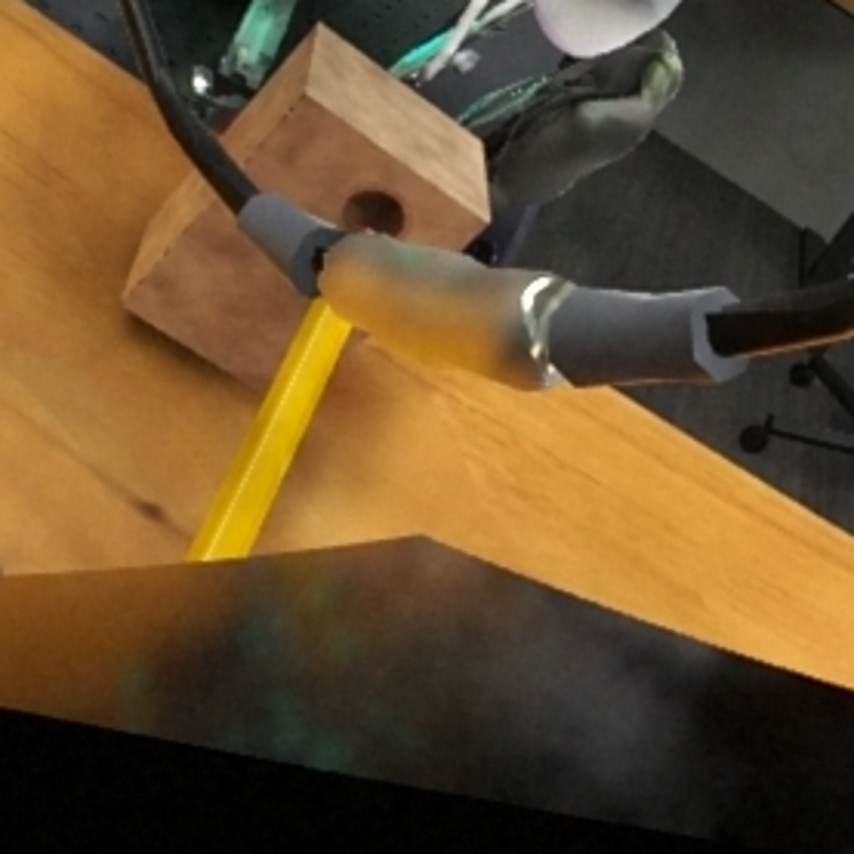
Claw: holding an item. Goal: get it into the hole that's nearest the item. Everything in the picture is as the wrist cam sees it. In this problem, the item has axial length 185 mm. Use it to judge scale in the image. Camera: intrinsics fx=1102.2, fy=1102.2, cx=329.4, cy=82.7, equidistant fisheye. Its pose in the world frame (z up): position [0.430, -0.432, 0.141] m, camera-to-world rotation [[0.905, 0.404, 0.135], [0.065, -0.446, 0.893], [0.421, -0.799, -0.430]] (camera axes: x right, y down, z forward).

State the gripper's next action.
Swing the item's rear end 15 degrees to the right and 9 degrees toward the viewer, pivoting on its leading end. Move the item 3.9 mm toward the viewer. Then slide it straight in.

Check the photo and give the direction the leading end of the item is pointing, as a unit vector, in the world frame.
[0.18, 0.95, 0.24]

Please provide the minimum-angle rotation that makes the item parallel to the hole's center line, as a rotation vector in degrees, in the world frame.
[-14, 0, 10]

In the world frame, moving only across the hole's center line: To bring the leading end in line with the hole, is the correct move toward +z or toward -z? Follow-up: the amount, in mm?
+z, 3.9 mm

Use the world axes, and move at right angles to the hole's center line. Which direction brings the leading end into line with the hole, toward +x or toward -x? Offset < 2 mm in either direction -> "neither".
neither

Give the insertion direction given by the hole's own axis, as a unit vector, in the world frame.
[0.00, 1.00, 0.00]

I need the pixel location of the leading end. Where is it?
[368, 234]

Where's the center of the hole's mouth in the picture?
[373, 216]

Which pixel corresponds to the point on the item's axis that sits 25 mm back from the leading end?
[330, 316]

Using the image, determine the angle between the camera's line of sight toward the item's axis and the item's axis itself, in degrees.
46 degrees

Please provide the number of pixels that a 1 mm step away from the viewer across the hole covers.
3.9

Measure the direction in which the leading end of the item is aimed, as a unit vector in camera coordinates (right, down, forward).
[0.32, -0.55, 0.77]

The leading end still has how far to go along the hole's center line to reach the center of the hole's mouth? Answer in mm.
1.1 mm

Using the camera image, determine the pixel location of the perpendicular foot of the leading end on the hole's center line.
[373, 219]

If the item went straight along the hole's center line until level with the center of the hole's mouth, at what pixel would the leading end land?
[368, 231]
